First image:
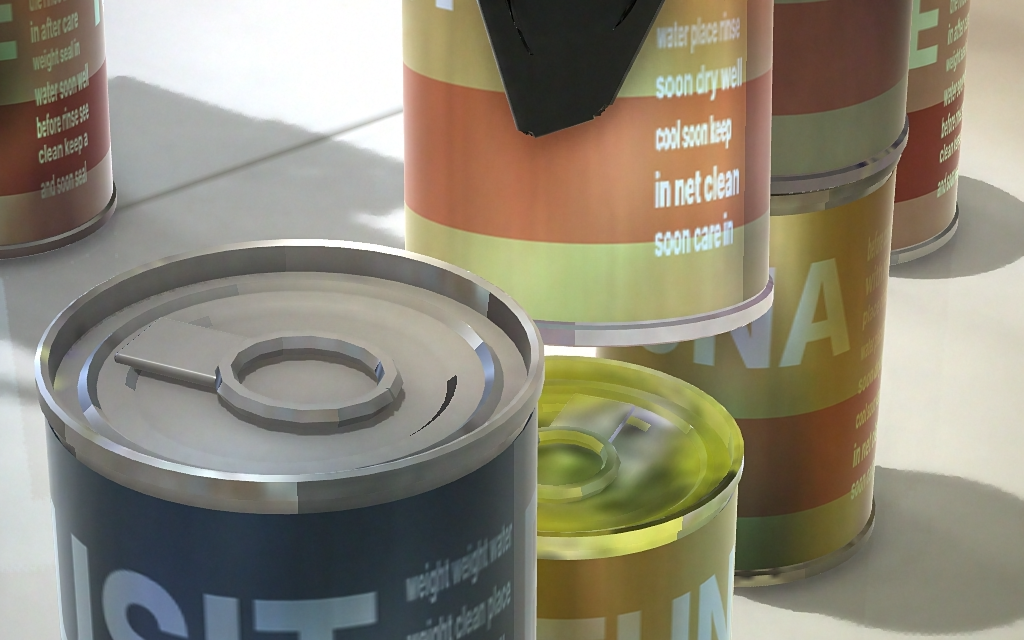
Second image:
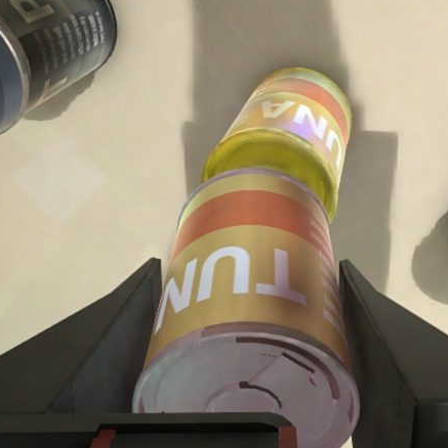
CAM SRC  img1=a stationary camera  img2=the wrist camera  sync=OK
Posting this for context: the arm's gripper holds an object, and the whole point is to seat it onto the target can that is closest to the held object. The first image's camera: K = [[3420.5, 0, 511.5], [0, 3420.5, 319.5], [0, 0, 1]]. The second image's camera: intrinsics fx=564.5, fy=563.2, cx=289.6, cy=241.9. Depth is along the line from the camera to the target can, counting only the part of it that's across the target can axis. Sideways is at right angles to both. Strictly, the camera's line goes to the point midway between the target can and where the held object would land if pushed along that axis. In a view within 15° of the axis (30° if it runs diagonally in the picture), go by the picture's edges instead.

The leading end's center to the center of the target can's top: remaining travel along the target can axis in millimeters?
23.7 mm
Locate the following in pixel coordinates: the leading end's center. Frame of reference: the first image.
(586, 296)
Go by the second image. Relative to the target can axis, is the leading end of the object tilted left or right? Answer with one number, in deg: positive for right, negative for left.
-11
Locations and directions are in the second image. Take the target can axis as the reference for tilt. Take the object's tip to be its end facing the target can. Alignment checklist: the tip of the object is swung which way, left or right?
left
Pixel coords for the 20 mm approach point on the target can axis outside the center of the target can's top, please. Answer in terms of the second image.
(256, 221)
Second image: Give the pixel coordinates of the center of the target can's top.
(267, 195)
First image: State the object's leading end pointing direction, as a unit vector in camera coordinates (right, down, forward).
[-0.01, 0.96, 0.27]
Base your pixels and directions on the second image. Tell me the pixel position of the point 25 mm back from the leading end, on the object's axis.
(252, 278)
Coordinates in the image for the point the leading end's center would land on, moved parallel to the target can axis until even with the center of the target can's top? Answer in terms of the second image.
(268, 202)
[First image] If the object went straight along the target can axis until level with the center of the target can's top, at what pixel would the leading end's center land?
(583, 439)
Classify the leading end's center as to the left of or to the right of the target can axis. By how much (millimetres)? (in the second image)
Right, 1.2 mm
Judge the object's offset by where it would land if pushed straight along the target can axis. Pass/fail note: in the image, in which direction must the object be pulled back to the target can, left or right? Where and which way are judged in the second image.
Left
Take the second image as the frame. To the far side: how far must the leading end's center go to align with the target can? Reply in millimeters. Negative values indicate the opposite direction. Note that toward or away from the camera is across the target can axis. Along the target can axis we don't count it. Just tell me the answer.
-3.0
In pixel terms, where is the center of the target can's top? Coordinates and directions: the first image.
(561, 440)
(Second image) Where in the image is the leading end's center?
(254, 234)
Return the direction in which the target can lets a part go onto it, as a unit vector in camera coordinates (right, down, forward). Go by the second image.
[0.17, -0.54, 0.82]
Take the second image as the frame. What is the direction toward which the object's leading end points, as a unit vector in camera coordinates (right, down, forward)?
[-0.03, -0.57, 0.82]
